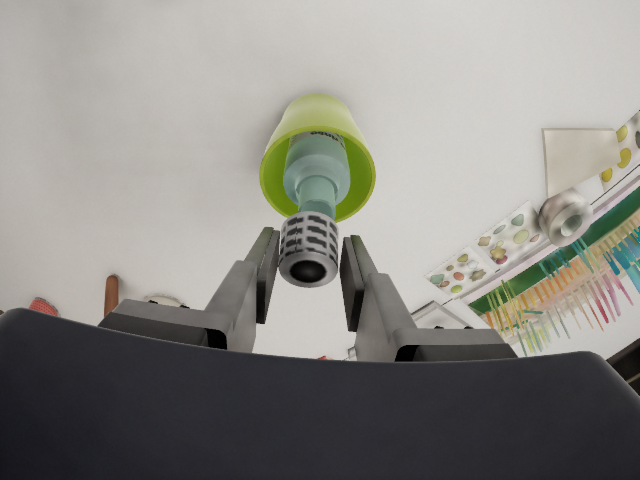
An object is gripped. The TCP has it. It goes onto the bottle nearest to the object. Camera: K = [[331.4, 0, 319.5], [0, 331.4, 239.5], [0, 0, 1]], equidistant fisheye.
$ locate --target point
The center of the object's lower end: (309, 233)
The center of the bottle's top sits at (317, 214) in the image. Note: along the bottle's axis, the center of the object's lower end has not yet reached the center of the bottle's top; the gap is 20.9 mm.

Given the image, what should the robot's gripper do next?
Swing the object's rear end 5° toward the camera, pivoting on its leading end. Shift the object 3.4 mm right and 4.9 mm away from the camera. Then guide it straight on.
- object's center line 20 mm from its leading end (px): (308, 266)
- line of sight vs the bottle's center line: 38°
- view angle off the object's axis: 45°
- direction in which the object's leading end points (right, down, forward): [0.02, -0.72, 0.69]
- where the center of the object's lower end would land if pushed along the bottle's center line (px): (310, 206)
